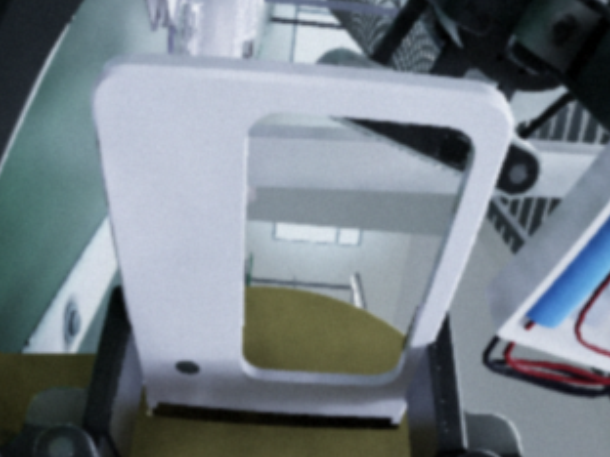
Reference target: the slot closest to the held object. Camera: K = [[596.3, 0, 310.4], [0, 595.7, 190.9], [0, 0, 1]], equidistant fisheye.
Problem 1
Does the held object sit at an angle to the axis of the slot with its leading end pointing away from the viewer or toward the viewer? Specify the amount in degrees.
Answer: away, 7 degrees
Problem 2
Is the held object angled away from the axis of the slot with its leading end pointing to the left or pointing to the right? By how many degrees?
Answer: right, 1 degree
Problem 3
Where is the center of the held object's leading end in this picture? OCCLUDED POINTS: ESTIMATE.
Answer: (274, 410)
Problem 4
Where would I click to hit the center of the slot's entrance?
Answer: (274, 416)
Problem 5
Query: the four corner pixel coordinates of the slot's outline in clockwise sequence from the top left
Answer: (150, 396), (396, 410), (399, 429), (146, 415)
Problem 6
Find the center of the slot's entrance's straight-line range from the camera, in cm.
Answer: 16.3 cm
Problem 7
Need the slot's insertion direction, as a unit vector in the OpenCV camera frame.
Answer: [-0.12, 0.84, 0.53]
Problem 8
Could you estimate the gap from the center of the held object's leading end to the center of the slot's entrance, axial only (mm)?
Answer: 3.1 mm
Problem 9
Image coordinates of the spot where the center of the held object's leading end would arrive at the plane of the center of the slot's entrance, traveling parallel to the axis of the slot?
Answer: (273, 416)
